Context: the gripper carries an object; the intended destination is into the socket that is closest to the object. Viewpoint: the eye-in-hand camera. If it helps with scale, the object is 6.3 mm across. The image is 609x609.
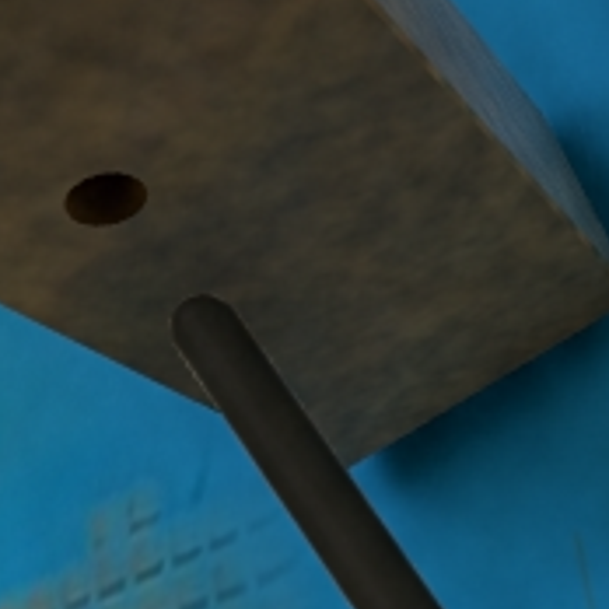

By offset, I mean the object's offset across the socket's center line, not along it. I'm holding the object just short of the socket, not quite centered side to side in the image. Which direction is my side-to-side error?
Rightward.

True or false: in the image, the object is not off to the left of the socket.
True

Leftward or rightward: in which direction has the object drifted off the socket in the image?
Rightward

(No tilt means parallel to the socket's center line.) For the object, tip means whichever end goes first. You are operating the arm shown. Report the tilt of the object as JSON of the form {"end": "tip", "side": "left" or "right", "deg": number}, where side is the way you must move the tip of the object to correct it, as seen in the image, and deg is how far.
{"end": "tip", "side": "right", "deg": 13.7}

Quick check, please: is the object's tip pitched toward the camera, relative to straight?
Yes

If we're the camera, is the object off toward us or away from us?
away from us

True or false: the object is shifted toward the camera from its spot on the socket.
False

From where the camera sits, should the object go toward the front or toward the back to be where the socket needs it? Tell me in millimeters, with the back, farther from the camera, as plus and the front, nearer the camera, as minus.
-6.4 mm
